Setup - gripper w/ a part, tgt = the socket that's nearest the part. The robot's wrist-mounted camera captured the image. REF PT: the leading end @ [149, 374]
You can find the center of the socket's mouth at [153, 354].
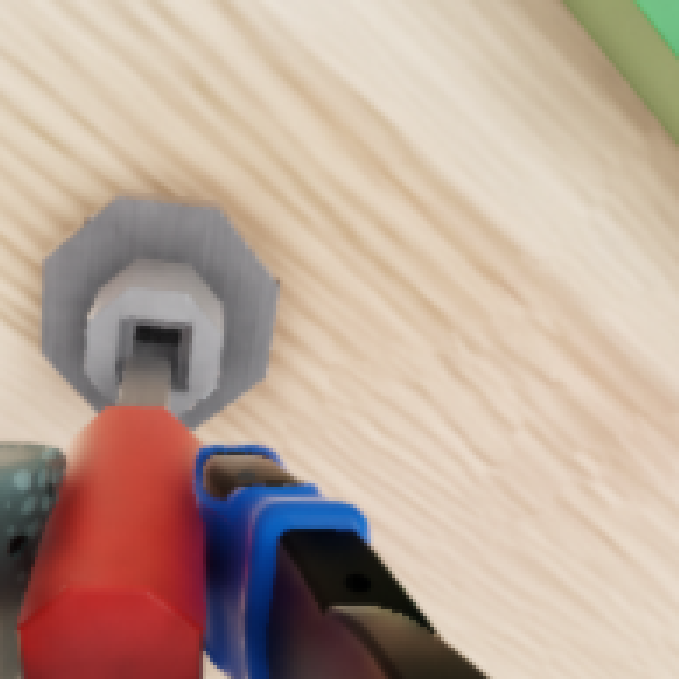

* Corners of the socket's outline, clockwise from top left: [122, 318], [190, 326], [184, 389], [117, 382]
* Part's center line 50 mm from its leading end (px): [130, 520]
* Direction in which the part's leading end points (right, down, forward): [-0.04, -0.48, 0.88]
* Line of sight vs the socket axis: 20 deg
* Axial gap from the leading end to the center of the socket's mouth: 1.2 mm
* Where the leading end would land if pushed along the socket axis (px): [149, 371]
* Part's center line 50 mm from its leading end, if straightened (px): [127, 512]
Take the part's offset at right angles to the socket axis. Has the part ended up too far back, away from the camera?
Yes
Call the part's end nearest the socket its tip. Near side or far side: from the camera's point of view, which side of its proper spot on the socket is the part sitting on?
Far side
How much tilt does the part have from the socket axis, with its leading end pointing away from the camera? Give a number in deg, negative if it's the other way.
-1
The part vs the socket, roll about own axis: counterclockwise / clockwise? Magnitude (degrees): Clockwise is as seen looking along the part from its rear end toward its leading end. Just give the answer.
Counterclockwise, 5 deg
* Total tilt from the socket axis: 2 deg
